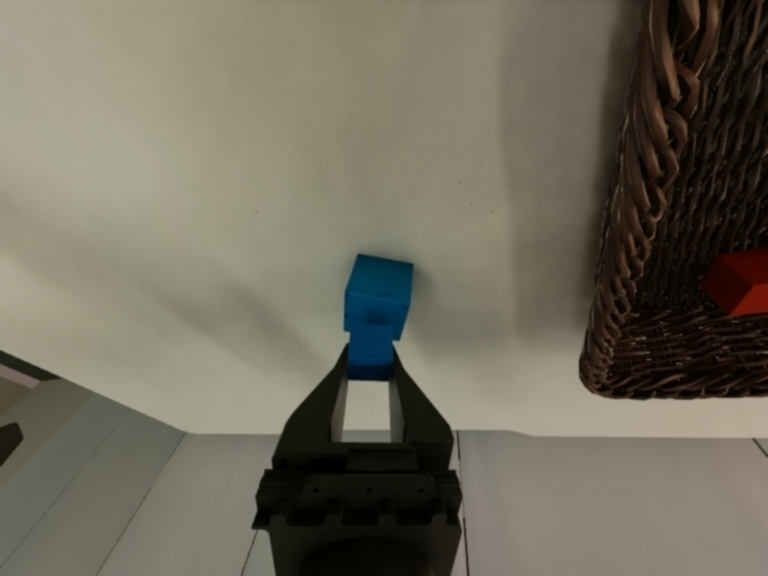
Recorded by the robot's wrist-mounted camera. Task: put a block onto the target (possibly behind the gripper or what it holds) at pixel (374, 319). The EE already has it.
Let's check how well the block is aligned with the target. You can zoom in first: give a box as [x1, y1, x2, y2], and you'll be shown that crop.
[320, 250, 460, 390]
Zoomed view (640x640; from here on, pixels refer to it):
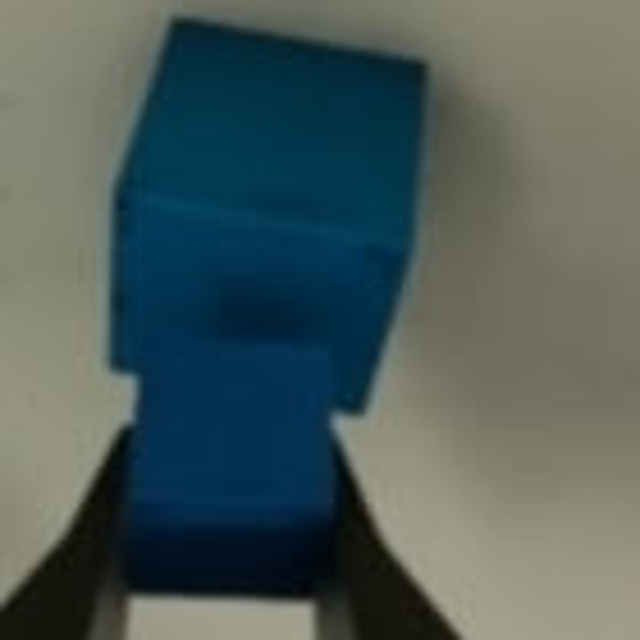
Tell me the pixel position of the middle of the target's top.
[247, 316]
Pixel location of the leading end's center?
[230, 393]
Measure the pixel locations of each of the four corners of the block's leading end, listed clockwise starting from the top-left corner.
[141, 332], [329, 342], [309, 447], [139, 439]
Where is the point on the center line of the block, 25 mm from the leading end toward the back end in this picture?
[225, 532]
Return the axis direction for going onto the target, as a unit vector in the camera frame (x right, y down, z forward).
[0.13, -0.68, 0.72]
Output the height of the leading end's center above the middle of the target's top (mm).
18 mm
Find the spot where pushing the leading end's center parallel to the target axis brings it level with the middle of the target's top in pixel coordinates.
[247, 309]
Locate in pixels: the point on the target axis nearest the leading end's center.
[230, 400]
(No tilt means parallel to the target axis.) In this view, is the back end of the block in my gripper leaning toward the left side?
No
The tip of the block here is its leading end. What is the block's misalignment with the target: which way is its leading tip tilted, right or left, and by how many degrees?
Left, 8 degrees
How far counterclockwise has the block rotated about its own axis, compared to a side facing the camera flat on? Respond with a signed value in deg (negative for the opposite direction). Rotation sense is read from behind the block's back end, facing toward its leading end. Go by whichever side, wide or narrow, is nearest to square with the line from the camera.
-2
